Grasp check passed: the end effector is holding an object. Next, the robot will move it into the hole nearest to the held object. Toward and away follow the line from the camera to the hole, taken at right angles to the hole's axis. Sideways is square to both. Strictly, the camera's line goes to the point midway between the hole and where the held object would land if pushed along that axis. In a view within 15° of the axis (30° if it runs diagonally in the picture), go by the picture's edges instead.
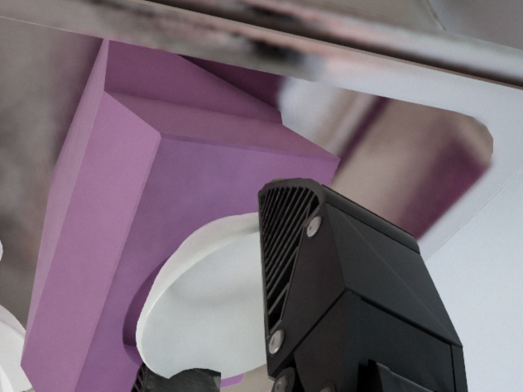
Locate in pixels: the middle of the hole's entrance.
[195, 304]
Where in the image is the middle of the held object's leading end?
[221, 255]
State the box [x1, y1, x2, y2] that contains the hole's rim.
[122, 234, 257, 369]
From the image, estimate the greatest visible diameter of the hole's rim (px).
165
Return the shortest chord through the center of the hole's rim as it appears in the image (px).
96
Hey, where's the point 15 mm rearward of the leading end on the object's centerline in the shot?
[240, 289]
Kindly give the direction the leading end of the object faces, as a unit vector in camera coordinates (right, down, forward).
[-0.40, -0.62, 0.67]
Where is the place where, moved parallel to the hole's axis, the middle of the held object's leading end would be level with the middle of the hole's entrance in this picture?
[190, 227]
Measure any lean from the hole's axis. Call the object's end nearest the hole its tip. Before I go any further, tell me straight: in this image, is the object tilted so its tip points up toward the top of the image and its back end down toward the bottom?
Yes
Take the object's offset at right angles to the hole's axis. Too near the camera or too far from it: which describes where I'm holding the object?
Too near the camera.
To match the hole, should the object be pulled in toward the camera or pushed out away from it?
Pushed out
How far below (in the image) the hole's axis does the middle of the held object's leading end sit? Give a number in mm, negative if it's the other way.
-18.9
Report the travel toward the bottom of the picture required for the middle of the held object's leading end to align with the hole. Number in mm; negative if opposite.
+18.9
